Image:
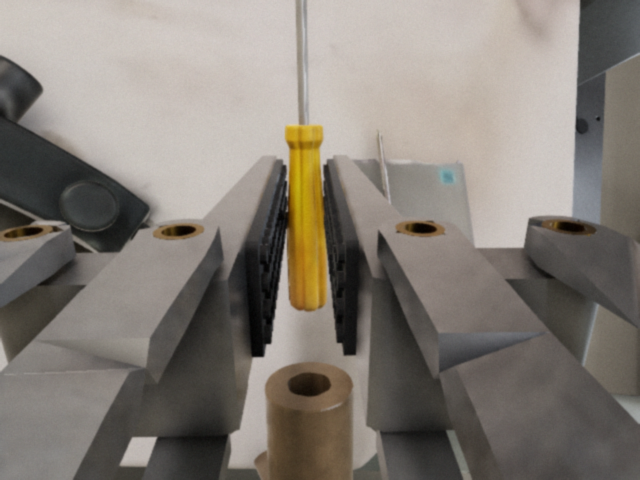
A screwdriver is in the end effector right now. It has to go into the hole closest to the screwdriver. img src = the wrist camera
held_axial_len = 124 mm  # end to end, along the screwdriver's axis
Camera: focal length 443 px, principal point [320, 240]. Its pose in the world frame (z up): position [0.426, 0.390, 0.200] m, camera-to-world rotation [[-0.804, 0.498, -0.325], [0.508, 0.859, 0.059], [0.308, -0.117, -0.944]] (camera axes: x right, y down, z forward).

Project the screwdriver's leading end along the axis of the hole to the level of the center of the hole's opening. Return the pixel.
[309, 383]
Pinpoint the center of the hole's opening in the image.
[309, 383]
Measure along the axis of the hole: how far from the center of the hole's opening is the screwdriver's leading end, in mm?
28.8 mm
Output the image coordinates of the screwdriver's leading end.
[308, 305]
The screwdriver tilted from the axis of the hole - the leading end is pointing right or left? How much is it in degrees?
0 deg
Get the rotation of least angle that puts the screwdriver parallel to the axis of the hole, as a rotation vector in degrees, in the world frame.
[4, -3, -2]
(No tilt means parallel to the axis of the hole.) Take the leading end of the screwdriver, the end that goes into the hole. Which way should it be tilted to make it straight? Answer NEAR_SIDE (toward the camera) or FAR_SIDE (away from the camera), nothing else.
NEAR_SIDE
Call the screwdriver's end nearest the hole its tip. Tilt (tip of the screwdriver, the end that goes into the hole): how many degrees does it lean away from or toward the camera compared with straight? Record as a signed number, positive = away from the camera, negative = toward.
5°
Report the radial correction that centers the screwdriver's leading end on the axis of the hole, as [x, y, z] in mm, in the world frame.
[0.1, 0.0, 0.2]
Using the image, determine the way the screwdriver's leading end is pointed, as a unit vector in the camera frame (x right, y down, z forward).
[0.01, 0.95, 0.32]
